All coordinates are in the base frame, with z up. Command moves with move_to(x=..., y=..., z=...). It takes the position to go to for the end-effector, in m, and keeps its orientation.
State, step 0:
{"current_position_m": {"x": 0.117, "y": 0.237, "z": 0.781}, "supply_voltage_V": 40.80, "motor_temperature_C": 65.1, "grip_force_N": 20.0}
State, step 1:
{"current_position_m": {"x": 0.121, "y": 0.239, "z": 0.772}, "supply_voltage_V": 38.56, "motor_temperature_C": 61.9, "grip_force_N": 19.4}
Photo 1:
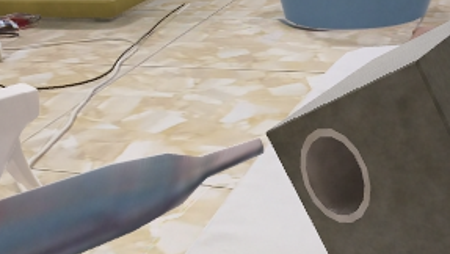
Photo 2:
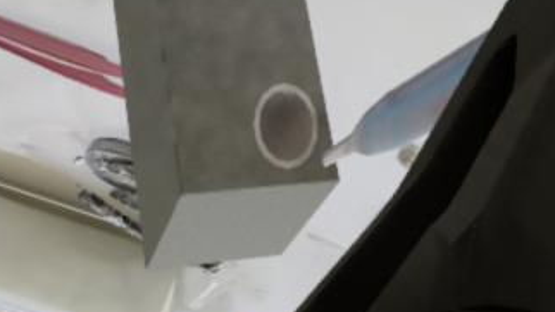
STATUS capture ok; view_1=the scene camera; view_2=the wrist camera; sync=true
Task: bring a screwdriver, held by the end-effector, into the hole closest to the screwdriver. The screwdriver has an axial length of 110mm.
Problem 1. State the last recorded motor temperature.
61.9 C
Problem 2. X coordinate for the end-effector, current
0.121 m
